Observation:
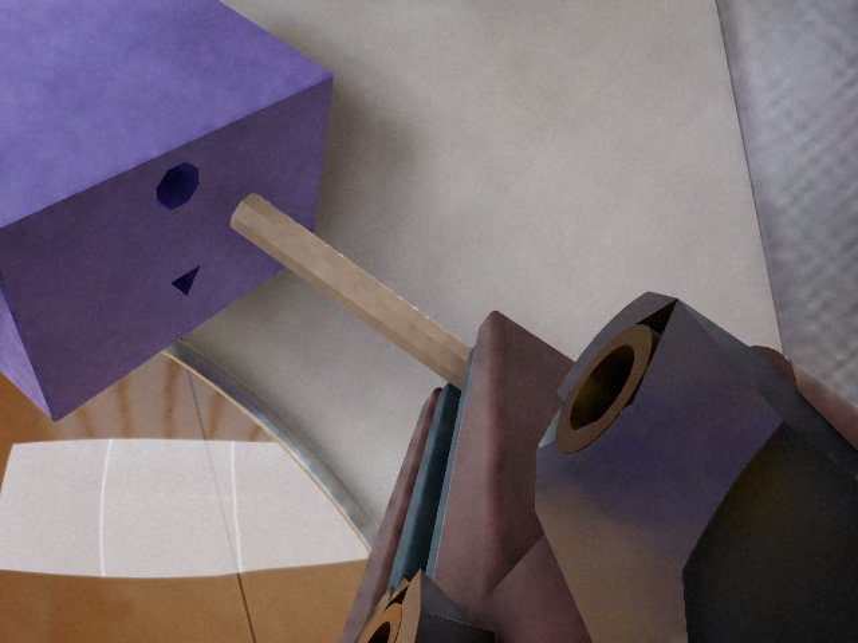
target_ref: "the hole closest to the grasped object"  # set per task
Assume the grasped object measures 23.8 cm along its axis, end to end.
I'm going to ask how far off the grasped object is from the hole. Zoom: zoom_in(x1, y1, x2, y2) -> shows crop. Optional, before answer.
zoom_in(100, 20, 400, 320)
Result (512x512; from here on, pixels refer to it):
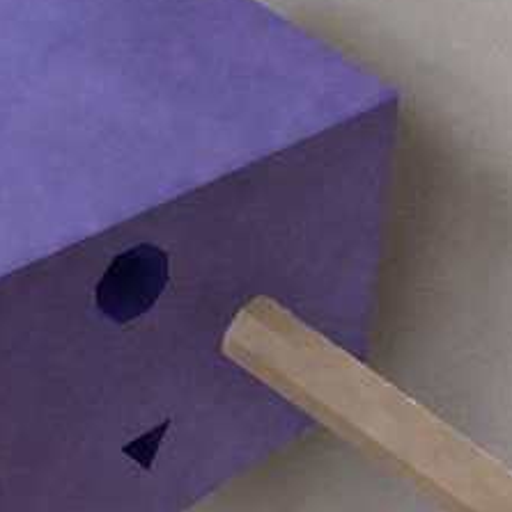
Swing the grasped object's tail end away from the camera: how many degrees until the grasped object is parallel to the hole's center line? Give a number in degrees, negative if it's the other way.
-11
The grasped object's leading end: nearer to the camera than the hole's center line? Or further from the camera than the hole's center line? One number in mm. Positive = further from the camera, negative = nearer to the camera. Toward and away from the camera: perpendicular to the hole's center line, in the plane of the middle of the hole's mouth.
-3
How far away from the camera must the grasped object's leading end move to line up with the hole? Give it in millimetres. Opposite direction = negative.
3
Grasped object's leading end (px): (246, 324)
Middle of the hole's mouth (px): (133, 284)
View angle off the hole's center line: 53°
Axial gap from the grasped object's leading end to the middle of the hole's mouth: 14 mm
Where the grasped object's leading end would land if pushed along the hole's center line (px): (139, 246)
